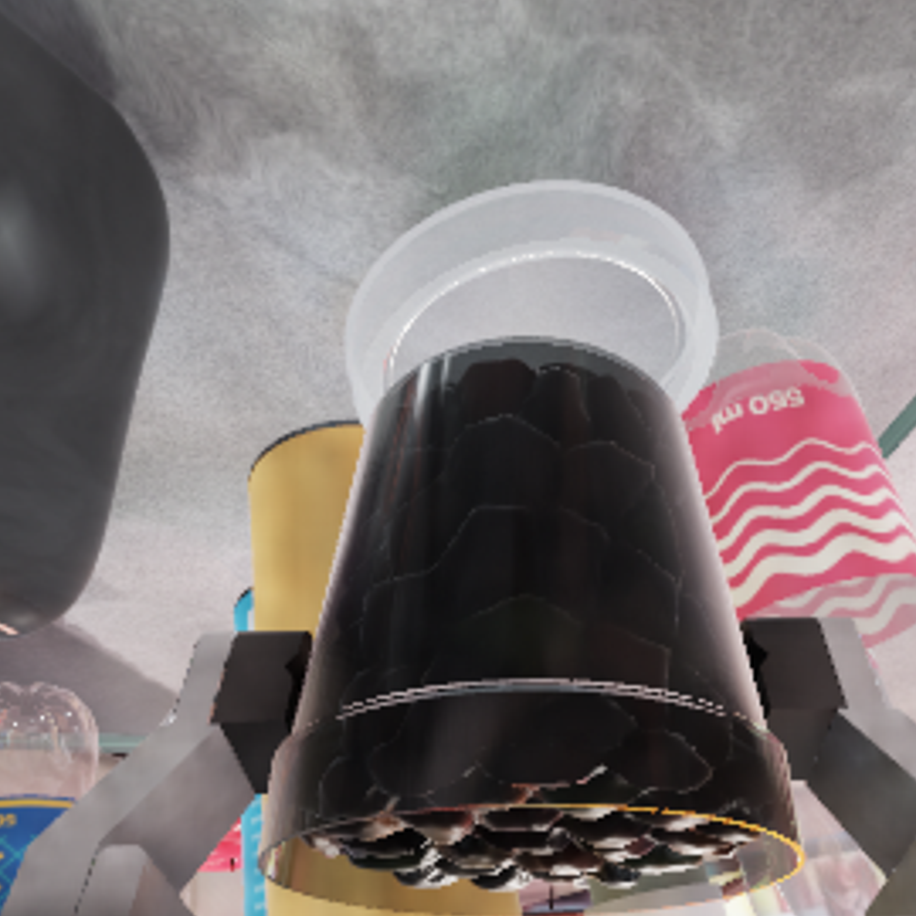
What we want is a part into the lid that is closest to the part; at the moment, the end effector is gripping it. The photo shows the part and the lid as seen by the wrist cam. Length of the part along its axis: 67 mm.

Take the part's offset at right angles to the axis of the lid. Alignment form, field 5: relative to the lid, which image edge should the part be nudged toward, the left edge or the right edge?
Right edge
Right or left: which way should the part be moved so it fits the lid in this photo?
right
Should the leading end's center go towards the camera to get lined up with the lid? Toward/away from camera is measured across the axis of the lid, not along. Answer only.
no
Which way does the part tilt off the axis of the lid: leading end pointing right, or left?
right
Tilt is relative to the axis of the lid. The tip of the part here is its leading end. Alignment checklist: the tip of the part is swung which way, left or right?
right
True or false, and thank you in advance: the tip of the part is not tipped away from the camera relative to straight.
False
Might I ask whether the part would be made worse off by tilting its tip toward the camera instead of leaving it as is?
No
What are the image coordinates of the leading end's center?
(525, 451)
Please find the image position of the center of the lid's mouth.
(538, 387)
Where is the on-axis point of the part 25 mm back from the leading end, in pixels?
(526, 585)
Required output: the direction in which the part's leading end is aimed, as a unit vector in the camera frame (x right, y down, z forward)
[-0.01, -0.88, 0.47]
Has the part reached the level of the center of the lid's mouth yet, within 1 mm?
no
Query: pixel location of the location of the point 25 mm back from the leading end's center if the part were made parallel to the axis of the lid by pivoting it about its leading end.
(554, 587)
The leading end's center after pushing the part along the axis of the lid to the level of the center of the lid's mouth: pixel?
(500, 338)
